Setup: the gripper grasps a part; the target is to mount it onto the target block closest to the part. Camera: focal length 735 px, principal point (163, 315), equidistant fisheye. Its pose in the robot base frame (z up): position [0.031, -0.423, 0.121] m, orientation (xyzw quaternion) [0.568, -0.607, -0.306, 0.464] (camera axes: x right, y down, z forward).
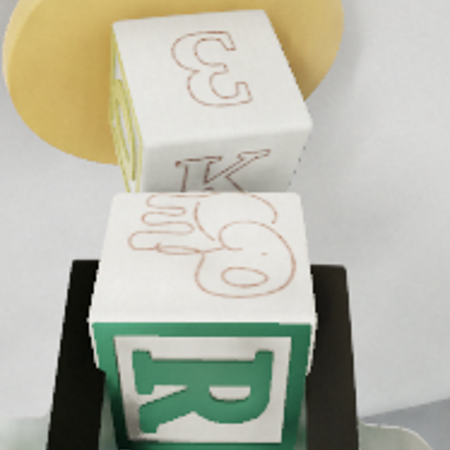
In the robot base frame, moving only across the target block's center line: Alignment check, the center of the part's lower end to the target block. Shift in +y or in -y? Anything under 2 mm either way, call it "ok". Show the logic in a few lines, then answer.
Move right ≈ 5.9 mm, along [0.28, -0.96, 0.00]
Move away from the camera ≈ 0.9 mm, along [-0.96, -0.28, 0.00]
y: 5.9 × -0.96 + 0.9 × -0.28 = -5.9 mm
Answer: -y

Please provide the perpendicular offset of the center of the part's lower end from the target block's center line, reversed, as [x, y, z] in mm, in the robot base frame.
[0.8, -5.9, 0.0]

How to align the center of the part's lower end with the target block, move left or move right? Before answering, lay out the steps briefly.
Leading end at (208, 261), target block at (220, 184)
Gap along the axis ≈ 14.8 mm
Pushed straight on, it lands at (188, 190)
Its miss has a component of 32.2 px left
Scale that way ≈ 5.47 px/mm
Offset = 32.2 / 5.47 = 5.9 mm
Answer: right

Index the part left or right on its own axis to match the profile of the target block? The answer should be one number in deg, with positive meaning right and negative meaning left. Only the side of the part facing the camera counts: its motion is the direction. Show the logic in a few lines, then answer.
Across its leading end, its midline runs from (121, 261) to (295, 261)
Matched to the target block, that would run from (121, 254) to (294, 268)
So it's rolled about 6° left
Answer: 6

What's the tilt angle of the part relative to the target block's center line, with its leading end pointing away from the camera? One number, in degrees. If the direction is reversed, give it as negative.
27

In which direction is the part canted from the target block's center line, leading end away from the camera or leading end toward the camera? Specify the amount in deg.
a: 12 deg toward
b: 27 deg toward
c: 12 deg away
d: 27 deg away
d

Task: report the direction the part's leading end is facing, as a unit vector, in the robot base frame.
[-0.37, -0.29, -0.88]

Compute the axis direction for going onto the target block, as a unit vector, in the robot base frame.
[0.00, 0.00, -1.00]

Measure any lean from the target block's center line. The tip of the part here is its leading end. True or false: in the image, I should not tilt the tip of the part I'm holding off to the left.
False

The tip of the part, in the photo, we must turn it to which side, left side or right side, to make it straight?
left

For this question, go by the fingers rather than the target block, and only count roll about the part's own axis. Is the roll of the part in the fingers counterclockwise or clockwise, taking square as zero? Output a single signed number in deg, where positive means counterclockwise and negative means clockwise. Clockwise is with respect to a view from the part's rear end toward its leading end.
1

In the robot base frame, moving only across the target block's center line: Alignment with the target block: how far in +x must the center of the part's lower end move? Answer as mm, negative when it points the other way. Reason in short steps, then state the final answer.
Move right ≈ 5.9 mm, along [0.28, -0.96, 0.00]
Move away from the camera ≈ 0.9 mm, along [-0.96, -0.28, 0.00]
x: 5.9 × 0.28 + 0.9 × -0.96 = 0.8 mm
Answer: 0.8
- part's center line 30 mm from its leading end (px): (203, 393)
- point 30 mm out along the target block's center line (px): (264, 333)
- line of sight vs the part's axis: 39 deg
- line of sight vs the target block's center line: 59 deg
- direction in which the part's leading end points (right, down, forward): [0.07, -0.69, 0.72]
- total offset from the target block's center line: 5.9 mm
